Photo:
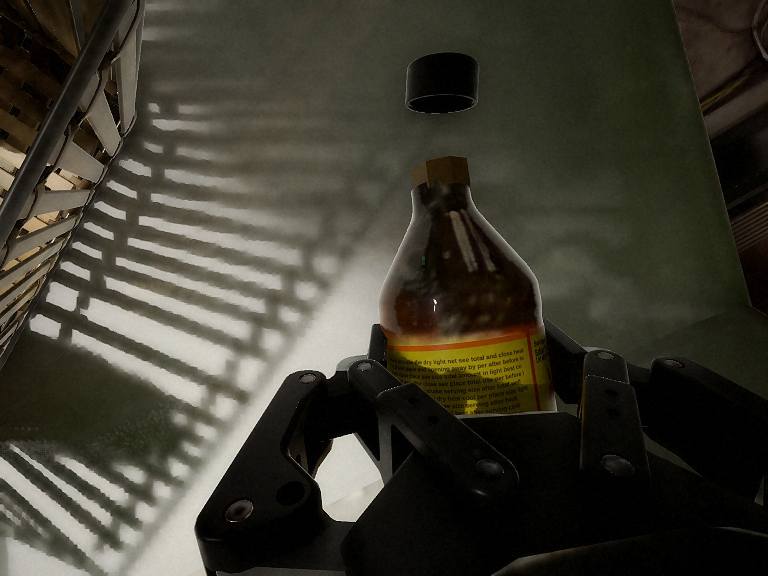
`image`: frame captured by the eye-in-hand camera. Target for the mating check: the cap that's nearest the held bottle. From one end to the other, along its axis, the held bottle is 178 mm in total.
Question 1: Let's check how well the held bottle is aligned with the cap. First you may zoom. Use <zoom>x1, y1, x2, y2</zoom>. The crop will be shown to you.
<zoom>240, 10, 610, 380</zoom>
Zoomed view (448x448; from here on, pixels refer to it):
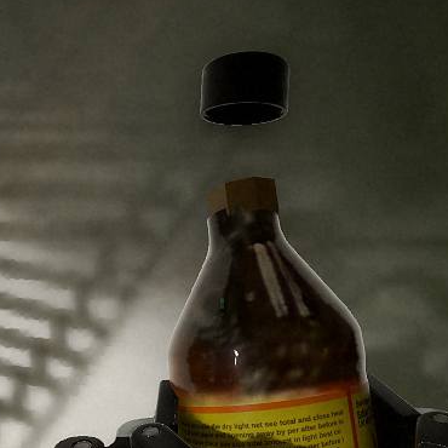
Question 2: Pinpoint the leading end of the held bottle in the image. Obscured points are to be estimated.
(241, 190)
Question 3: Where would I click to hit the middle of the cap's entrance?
(243, 114)
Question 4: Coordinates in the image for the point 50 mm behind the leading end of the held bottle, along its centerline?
(260, 323)
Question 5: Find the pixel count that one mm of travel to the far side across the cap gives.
0.8
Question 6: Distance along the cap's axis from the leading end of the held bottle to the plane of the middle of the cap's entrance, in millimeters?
25.9 mm
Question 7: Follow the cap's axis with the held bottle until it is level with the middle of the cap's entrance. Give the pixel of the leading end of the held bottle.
(245, 114)
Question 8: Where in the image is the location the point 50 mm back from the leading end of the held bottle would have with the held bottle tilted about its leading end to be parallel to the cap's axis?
(235, 322)
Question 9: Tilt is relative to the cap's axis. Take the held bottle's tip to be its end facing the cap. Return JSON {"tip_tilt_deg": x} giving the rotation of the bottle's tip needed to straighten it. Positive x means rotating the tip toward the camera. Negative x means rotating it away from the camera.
{"tip_tilt_deg": 13}
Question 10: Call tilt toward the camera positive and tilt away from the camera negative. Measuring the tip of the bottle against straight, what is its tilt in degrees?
-13°
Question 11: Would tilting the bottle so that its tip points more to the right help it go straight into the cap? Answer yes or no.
yes
